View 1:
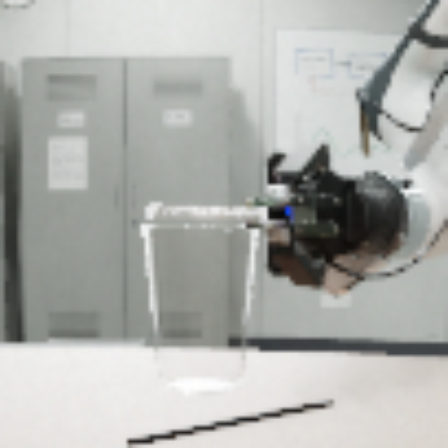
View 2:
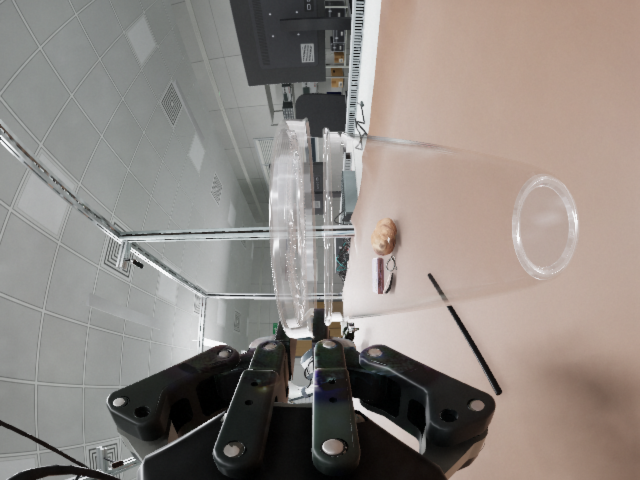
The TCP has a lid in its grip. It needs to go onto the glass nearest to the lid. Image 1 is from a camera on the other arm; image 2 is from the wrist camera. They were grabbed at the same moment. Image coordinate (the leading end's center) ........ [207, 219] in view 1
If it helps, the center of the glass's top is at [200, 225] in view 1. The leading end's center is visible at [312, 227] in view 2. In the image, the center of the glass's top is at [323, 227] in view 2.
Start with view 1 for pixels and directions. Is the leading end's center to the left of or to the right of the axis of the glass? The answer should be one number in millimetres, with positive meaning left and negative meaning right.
-5.5
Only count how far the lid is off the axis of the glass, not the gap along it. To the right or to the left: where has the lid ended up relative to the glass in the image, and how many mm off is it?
To the right, 5.5 mm
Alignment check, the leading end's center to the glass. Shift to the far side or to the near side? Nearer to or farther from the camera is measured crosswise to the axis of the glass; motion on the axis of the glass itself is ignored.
Near side
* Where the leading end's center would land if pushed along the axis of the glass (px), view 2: [323, 227]
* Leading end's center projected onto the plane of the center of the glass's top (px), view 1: [207, 225]
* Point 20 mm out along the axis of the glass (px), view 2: [283, 227]
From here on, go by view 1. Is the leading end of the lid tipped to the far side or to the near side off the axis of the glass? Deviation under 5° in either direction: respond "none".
none
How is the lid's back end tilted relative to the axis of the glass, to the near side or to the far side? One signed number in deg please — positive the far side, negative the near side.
-0.6
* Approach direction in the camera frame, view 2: [1.00, -0.02, -0.01]
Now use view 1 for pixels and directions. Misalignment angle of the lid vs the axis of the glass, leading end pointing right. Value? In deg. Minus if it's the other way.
-0.9
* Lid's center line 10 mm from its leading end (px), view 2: [291, 228]
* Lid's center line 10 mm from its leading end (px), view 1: [207, 207]
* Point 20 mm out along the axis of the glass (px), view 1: [200, 201]
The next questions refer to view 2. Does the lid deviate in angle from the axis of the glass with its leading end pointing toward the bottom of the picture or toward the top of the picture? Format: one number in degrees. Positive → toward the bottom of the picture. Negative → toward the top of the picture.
-1.1
